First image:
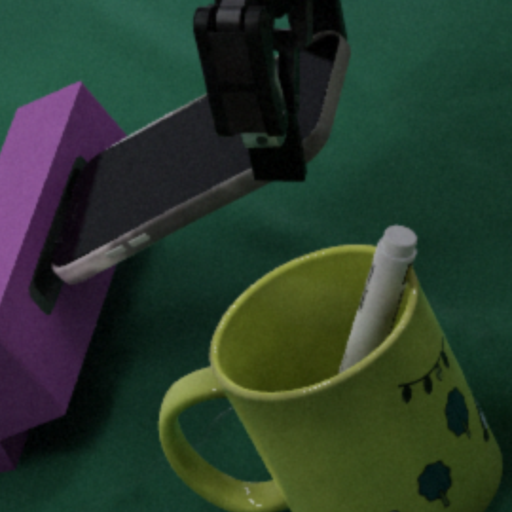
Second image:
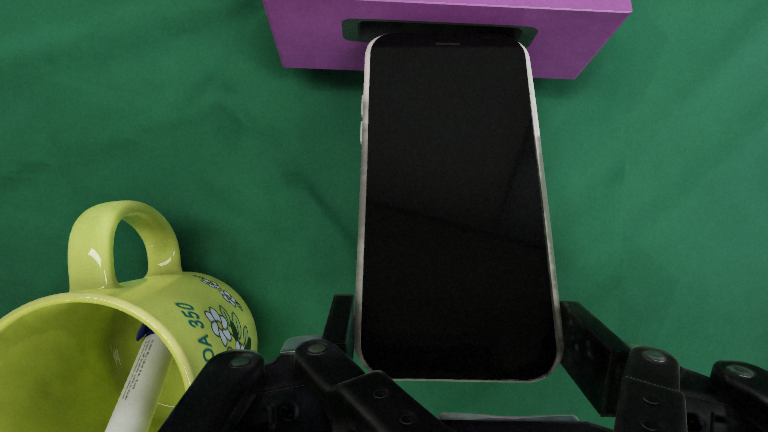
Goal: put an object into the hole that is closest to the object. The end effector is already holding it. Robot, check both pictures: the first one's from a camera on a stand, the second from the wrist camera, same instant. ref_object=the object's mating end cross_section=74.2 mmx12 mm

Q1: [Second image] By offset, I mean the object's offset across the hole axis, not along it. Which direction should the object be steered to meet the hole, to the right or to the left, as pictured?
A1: It should be steered to the left.
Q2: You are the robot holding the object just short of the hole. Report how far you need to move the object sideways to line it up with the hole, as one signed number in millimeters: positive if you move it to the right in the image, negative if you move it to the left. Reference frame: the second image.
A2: -3 mm
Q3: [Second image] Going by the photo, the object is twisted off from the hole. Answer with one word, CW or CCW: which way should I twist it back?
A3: CW
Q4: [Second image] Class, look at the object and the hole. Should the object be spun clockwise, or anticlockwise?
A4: clockwise
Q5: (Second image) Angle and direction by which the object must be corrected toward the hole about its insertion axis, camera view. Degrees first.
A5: 2° clockwise
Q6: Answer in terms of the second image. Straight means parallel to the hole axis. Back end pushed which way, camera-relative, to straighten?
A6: Away from the camera.
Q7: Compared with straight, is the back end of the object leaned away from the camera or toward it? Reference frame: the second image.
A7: Toward the camera
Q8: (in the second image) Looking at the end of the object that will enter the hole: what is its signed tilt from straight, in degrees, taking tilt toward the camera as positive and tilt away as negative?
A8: -5°
